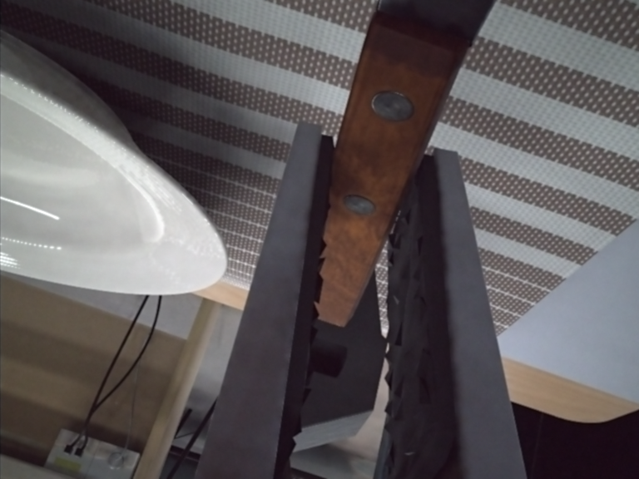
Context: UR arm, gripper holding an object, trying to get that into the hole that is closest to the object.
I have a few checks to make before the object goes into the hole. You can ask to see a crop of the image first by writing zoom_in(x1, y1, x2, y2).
zoom_in(140, 140, 450, 450)
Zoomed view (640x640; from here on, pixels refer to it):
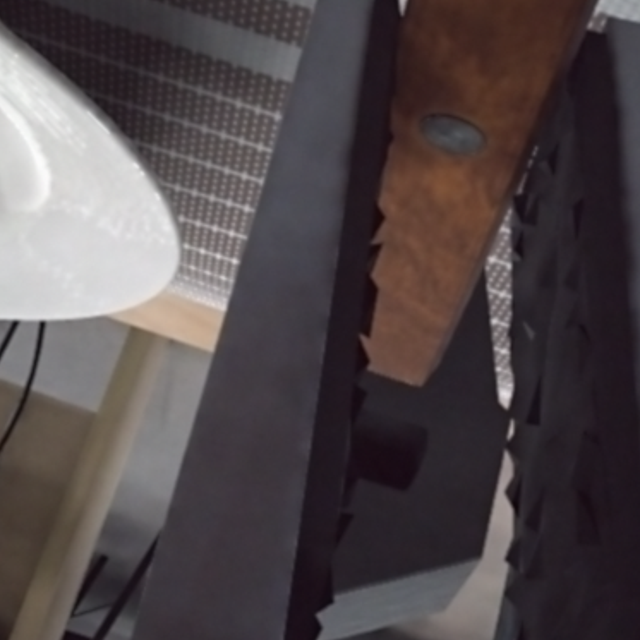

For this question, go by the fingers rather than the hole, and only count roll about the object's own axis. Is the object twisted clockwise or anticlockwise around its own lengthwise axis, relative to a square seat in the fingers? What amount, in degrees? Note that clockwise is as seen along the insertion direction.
11° clockwise

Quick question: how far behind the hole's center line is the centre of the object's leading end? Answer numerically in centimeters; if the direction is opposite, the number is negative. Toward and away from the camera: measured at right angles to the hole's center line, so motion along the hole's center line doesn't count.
0.08

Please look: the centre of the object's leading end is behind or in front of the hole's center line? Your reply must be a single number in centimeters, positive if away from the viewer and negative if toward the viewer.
0.08

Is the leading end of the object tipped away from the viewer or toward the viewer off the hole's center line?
away

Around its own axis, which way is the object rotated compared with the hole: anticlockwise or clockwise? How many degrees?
3° clockwise

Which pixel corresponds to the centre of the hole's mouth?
(369, 445)

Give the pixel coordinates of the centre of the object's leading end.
(383, 340)

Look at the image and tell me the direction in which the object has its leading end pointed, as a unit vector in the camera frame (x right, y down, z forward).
[-0.12, 0.44, 0.89]

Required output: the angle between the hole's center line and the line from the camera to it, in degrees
21

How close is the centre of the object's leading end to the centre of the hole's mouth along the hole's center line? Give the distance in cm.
3.47 cm

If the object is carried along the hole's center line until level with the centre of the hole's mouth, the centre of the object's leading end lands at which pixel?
(353, 435)
